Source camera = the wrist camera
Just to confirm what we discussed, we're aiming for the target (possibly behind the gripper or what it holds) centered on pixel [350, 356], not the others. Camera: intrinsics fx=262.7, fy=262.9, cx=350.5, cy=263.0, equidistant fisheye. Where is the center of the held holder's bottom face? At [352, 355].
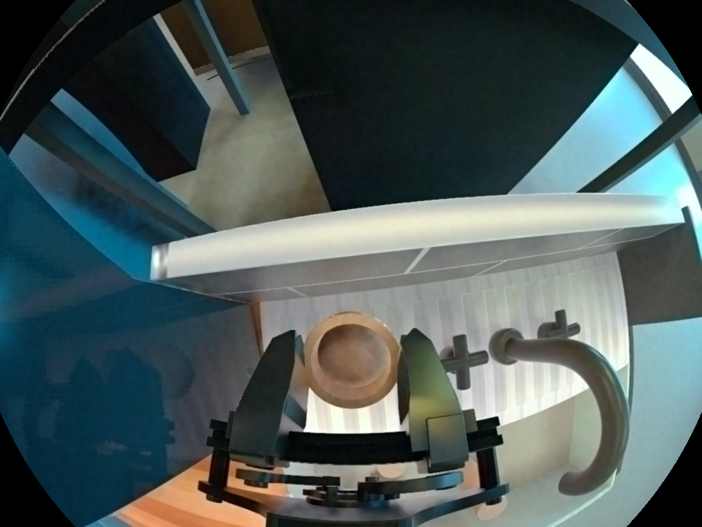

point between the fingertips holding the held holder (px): [349, 339]
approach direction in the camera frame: [0.04, 0.22, 0.97]
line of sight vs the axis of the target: 8°
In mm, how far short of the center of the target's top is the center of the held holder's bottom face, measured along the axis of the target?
Can't tell exactly from nearly end-on: about 2 to 16 mm. A look from the side would settle it.
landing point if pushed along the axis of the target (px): [352, 353]
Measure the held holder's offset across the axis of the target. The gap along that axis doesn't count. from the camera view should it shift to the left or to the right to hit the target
to the left
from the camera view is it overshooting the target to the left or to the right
to the right
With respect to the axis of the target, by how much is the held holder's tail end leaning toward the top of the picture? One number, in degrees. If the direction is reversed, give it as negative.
-6
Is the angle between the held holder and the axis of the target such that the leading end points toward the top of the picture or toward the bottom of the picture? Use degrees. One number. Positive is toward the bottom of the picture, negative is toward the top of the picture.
-6
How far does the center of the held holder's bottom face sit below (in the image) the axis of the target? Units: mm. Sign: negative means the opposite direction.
-1
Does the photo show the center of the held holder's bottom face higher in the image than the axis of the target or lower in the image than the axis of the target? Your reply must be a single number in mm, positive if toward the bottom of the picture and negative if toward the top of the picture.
-1
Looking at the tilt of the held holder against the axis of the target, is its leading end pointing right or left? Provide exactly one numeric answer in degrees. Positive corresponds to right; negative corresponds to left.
0
